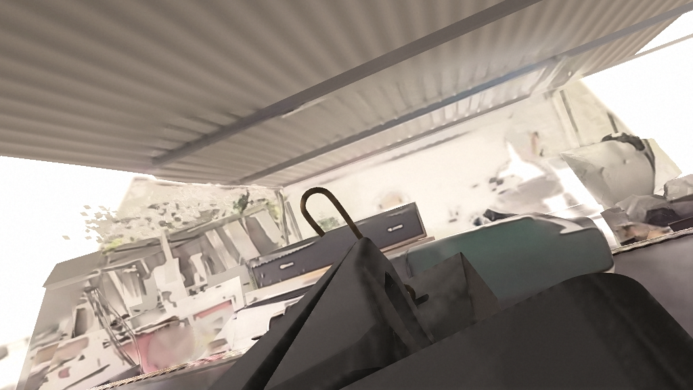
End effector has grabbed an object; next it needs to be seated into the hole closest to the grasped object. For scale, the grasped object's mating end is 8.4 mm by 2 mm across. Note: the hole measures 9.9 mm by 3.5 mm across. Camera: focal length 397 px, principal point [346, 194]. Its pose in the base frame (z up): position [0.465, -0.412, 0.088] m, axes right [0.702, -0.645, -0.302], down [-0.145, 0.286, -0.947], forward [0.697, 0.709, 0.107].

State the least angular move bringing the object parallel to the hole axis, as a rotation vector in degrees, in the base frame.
[5, -9, 3]
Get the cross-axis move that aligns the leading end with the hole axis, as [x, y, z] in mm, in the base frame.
[1.4, -1.4, 0.8]
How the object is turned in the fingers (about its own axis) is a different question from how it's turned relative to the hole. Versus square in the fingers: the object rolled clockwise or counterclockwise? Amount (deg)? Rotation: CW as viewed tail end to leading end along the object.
13 deg counterclockwise
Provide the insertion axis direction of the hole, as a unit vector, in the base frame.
[0.52, 0.00, -0.86]
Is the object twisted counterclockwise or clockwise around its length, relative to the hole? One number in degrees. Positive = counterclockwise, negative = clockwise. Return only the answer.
17
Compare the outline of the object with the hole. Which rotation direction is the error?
Counterclockwise
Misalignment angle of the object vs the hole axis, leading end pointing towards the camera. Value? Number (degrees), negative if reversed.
11
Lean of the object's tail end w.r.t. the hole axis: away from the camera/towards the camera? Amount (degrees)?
11 deg away
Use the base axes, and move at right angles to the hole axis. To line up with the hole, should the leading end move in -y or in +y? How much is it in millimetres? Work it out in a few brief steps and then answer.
Move right ≈ 2.1 mm, along [0.66, -0.64, 0.40]
Move away from the camera ≈ 0.0 mm, along [0.55, 0.77, 0.33]
y: 2.1 × -0.64 + 0.0 × 0.77 = -1.3 mm
Final answer: 1.3 mm -y
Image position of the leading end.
[410, 305]
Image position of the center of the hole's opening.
[416, 302]
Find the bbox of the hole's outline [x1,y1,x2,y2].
[403, 293, 429, 311]
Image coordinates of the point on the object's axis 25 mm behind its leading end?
[364, 246]
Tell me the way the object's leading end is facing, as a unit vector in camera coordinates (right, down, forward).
[0.61, 0.79, 0.08]
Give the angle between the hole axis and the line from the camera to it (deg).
57
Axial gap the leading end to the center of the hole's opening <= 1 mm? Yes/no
Yes
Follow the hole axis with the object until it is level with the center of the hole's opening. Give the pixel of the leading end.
[411, 306]
